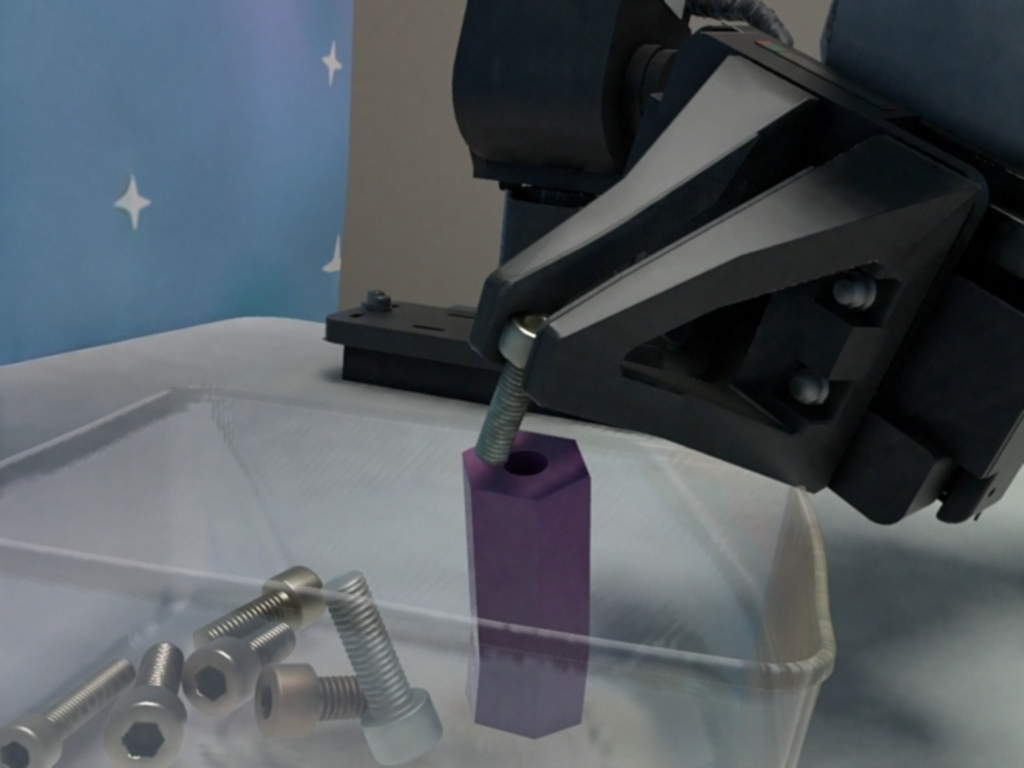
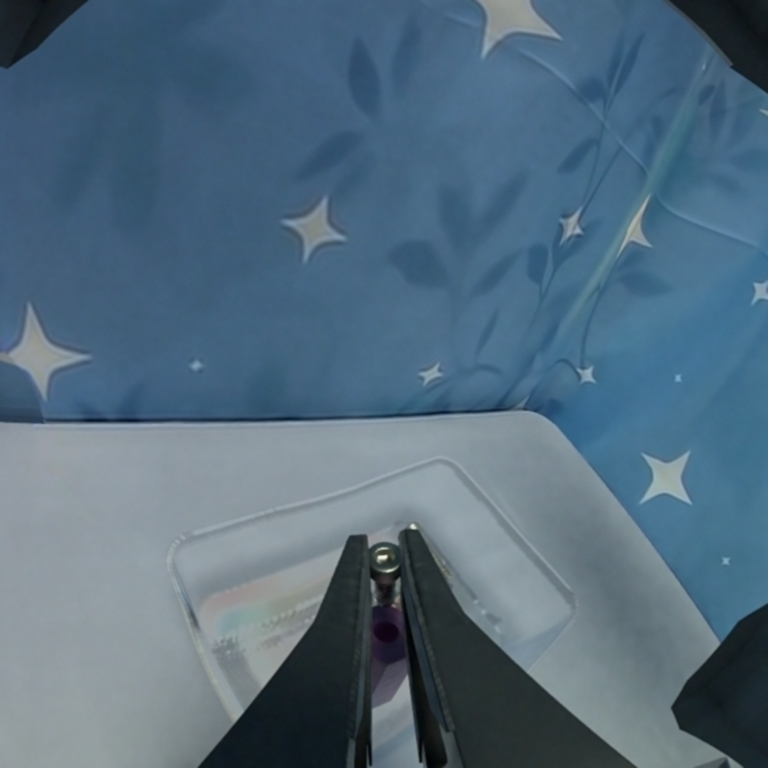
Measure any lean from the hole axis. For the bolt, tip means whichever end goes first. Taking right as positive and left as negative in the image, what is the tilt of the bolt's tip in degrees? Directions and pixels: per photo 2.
8°

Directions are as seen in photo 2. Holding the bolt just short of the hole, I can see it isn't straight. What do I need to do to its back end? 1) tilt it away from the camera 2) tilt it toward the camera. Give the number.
1

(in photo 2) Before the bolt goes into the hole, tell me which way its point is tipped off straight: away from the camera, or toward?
Away

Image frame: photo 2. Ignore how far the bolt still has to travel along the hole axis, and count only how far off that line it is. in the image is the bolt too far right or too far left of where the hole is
too far left

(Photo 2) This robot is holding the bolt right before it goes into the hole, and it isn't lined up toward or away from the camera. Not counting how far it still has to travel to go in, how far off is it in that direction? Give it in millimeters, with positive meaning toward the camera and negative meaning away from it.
-7.9 mm

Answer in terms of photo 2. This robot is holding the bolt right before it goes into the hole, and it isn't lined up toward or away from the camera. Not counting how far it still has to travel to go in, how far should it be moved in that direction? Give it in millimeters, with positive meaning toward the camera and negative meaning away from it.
+7.9 mm

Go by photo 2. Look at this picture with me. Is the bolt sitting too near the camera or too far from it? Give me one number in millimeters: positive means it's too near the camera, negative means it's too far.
-7.9 mm
